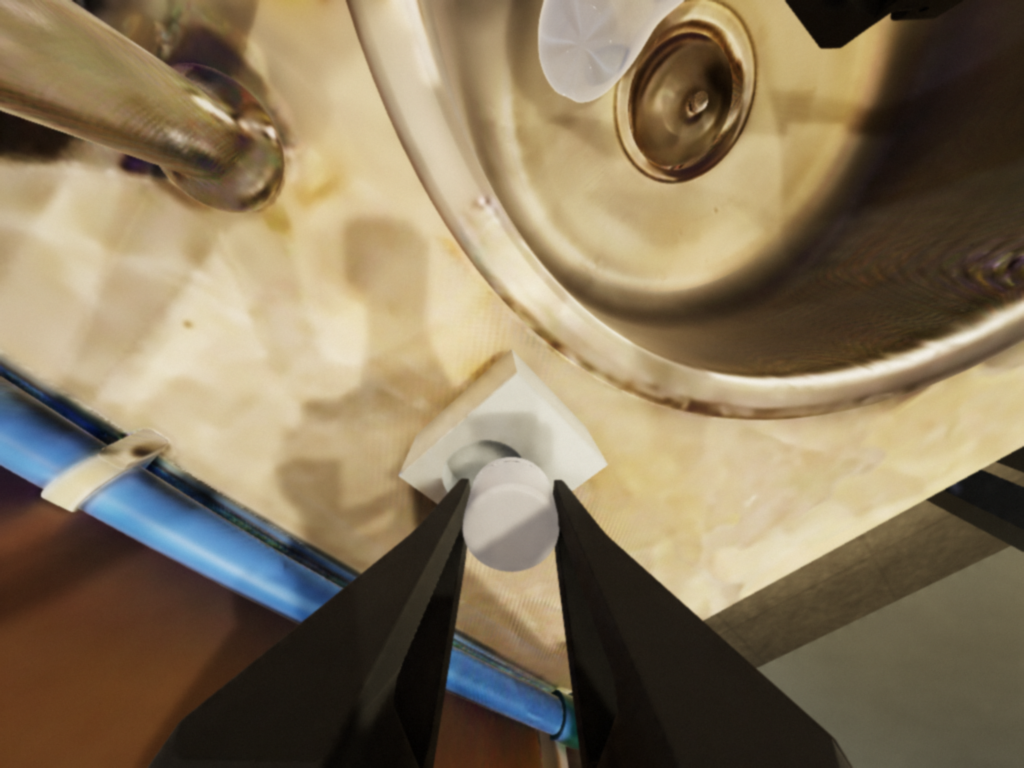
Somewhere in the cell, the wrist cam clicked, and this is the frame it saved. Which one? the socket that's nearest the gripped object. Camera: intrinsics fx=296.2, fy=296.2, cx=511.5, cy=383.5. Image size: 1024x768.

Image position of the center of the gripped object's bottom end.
(511, 494)
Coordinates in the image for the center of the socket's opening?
(484, 476)
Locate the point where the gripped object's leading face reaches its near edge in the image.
(511, 456)
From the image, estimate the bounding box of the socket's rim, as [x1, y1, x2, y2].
[442, 440, 526, 509]
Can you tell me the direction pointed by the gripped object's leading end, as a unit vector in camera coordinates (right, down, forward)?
[0.01, -0.17, 0.99]
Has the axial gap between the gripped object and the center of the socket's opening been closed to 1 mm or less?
No
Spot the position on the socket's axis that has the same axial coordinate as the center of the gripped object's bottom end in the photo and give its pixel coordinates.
(484, 496)
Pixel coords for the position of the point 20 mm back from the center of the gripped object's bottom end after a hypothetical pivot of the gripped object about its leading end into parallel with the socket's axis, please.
(515, 538)
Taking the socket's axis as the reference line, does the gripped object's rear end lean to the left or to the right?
Left
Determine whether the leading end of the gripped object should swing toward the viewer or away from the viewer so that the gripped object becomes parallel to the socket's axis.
Toward
